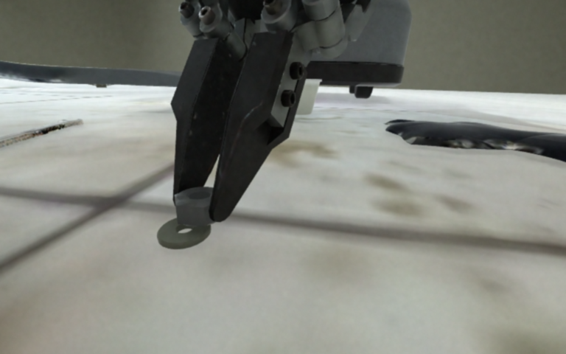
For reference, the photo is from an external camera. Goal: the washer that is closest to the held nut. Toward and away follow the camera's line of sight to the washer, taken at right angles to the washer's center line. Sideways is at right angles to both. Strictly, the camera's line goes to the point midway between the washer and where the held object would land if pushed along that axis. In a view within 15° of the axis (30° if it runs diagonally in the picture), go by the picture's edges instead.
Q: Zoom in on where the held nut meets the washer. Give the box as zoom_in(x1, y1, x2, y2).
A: zoom_in(110, 140, 260, 290)
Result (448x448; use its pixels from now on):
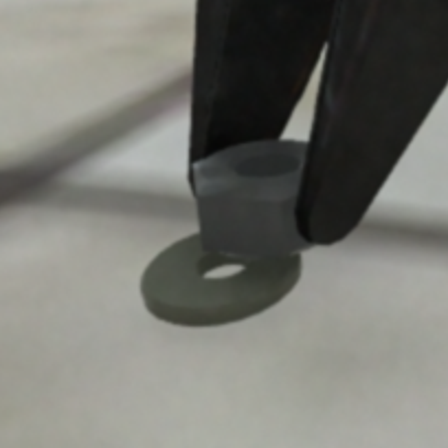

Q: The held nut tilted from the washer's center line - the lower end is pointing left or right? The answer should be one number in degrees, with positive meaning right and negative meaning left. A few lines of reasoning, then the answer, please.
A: Lower end at (273, 227)
10 mm back along its center line: (266, 144)
If it were straight, that would be at (263, 147)
The difference has a component of 3.7 px right
At about 9.84 px/mm, that's 3.7 / 9.84 = 0.4 mm
Its upper end leans asin(0.4 / 10) = 2° that way, so its lower end points left
So: -2

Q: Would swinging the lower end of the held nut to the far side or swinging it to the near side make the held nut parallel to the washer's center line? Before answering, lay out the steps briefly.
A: If it were straight, the held nut would be seen about 59° from end-on
It's seen about 63° from end-on
Its upper end leans 63 - 59 = 4° to the far side, so its lower end points to the near side
So: Far side

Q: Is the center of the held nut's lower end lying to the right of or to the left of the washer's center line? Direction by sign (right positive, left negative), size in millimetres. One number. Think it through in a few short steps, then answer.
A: Lower end at (273, 227), washer at (223, 262)
Gap along the axis ≈ 1.3 mm
Pushed straight on, it lands at (274, 237)
Its miss has a component of 54.4 px right
Scale that way ≈ 9.79 px/mm
Offset = 54.4 / 9.79 = 5.6 mm
So: +5.6

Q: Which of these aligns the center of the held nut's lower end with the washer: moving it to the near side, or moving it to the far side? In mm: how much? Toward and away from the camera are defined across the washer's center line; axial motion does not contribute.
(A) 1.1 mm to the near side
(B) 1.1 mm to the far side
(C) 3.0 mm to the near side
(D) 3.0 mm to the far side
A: C

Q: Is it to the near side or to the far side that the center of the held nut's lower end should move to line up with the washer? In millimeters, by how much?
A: 3.0 mm to the near side

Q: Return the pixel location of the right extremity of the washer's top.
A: (300, 247)

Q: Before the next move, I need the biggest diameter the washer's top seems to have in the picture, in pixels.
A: 164

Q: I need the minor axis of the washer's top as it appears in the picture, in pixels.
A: 80

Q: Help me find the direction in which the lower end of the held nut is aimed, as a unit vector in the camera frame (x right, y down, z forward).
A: [-0.04, 0.95, 0.31]

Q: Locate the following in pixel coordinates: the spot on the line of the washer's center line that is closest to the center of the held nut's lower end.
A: (221, 252)
